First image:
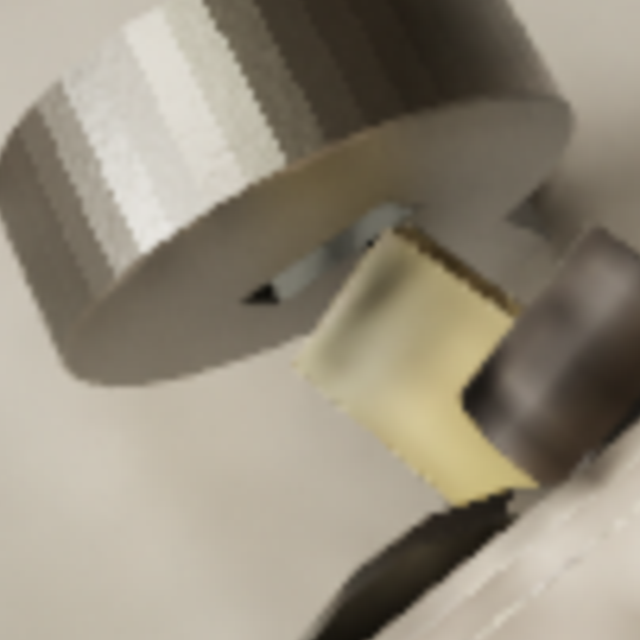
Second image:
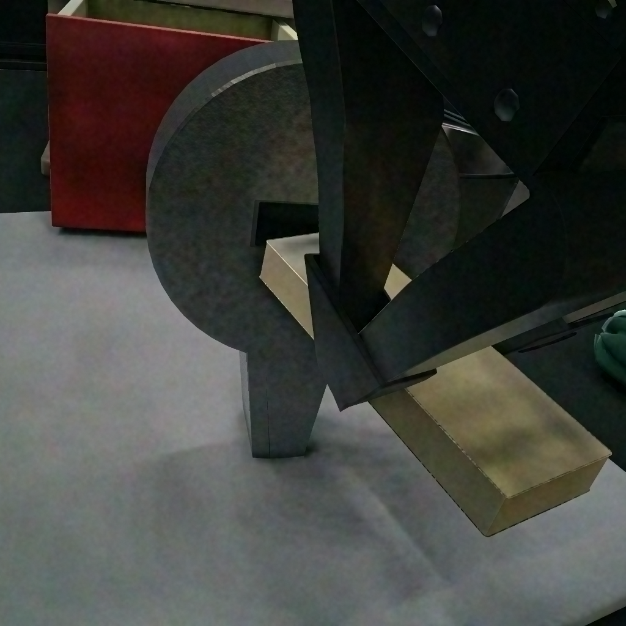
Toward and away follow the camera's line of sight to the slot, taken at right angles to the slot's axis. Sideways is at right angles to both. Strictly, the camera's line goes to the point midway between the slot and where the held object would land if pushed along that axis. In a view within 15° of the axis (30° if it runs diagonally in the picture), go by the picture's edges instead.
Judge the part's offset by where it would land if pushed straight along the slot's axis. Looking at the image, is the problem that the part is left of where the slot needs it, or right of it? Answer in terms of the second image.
It's left of it.
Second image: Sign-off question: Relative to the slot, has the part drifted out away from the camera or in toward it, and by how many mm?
Out away from the camera, 2.9 mm
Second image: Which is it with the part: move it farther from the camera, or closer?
Move it closer to the camera, 2.9 mm.
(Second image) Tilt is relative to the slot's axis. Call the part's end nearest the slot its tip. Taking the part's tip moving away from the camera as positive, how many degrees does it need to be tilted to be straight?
19°
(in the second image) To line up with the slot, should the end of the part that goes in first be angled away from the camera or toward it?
away
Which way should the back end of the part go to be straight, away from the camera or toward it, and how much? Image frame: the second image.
Toward the camera, 19 degrees.
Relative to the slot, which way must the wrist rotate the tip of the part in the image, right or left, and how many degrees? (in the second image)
Right, 15 degrees
